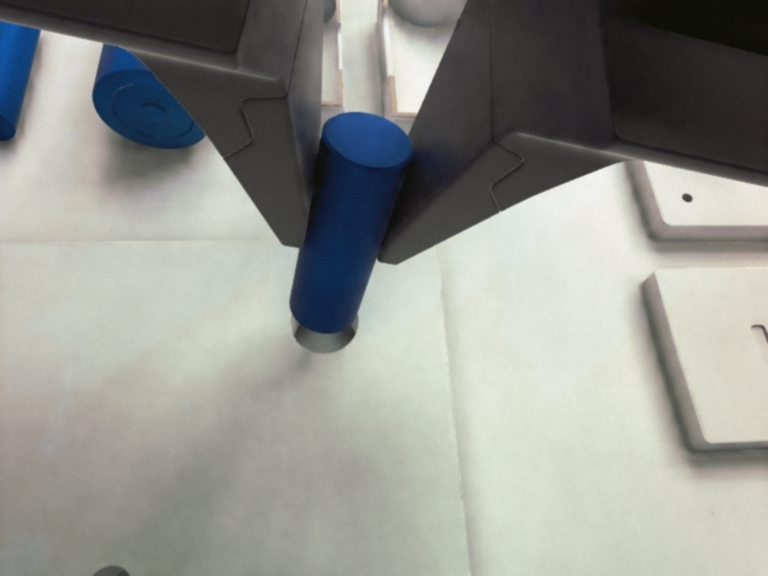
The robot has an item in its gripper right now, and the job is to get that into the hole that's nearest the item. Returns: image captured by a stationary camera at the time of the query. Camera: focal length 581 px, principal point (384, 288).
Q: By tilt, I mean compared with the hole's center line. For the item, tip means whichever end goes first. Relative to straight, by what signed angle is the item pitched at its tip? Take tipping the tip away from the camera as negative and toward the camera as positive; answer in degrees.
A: +11°
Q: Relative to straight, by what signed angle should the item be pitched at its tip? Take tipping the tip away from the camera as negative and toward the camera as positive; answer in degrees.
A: -11°
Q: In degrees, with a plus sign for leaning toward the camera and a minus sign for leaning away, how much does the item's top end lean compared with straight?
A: -11°
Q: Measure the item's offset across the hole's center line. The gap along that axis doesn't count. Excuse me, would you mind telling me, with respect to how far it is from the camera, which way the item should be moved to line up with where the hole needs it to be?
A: Farther from the camera
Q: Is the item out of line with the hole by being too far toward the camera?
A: Yes
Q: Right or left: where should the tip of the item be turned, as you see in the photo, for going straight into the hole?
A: right
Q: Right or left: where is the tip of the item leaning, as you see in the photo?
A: left
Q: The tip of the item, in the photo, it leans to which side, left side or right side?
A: left
